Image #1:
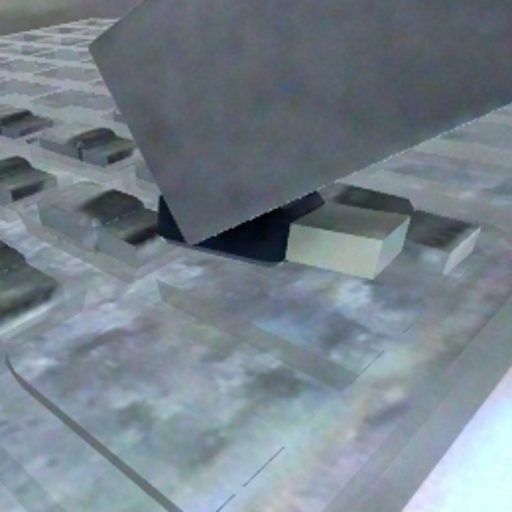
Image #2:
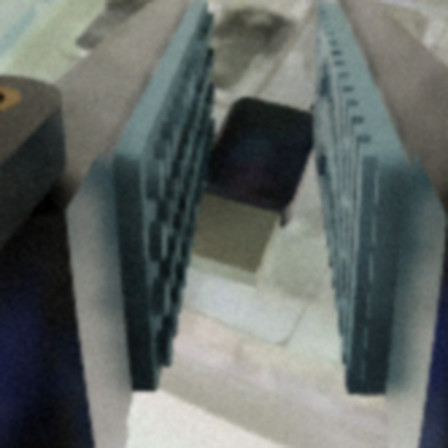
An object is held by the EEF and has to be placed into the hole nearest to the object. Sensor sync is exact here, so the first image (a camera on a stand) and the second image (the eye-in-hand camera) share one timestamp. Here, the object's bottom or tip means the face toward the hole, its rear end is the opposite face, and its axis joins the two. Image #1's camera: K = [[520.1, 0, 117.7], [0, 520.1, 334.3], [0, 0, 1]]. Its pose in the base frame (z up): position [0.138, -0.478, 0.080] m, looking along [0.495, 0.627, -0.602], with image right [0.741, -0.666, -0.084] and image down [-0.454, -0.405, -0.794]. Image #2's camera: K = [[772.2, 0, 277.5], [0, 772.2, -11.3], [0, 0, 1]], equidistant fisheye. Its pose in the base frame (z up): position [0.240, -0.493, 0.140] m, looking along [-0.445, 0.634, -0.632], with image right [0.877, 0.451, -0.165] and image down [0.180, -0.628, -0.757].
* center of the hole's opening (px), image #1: [279, 286]
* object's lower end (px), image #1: [269, 250]
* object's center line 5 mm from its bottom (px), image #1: [275, 212]
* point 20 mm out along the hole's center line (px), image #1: [295, 146]
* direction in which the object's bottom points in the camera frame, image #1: [0.00, 0.88, 0.48]
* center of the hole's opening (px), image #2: [276, 232]
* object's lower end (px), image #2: [250, 199]
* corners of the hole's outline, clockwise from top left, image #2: [272, 135], [377, 165], [282, 347], [167, 299]
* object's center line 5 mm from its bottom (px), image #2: [249, 181]
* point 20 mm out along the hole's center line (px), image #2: [252, 155]
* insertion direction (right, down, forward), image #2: [0.17, 0.76, 0.63]
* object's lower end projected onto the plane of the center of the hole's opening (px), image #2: [259, 225]
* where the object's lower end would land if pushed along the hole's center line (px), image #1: [265, 295]

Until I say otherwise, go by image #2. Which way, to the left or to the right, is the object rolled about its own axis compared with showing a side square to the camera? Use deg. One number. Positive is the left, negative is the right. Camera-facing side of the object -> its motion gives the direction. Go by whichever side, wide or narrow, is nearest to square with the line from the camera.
+21

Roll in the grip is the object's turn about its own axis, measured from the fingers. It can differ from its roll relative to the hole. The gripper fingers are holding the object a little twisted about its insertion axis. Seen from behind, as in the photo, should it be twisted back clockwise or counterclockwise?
Counterclockwise

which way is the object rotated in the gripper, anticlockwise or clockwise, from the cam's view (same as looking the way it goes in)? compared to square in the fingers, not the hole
clockwise

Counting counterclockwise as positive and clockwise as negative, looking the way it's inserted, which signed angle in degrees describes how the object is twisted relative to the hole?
9°

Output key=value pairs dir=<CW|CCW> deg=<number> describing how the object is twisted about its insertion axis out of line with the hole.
dir=CCW deg=9

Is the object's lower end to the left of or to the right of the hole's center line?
left

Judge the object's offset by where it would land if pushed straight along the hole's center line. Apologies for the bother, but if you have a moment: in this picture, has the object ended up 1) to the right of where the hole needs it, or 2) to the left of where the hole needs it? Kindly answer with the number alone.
2

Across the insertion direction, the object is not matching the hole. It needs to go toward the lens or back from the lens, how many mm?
Toward the lens, 2 mm.

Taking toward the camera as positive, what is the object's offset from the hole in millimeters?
-2 mm

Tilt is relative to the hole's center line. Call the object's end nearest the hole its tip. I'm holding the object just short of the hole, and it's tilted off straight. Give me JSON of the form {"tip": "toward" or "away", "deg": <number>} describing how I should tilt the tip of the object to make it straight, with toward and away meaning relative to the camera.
{"tip": "toward", "deg": 4}

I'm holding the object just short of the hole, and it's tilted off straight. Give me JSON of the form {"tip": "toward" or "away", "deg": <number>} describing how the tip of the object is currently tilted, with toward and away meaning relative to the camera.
{"tip": "away", "deg": 4}

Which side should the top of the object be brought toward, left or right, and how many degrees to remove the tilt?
Left, 9°

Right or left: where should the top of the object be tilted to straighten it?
left
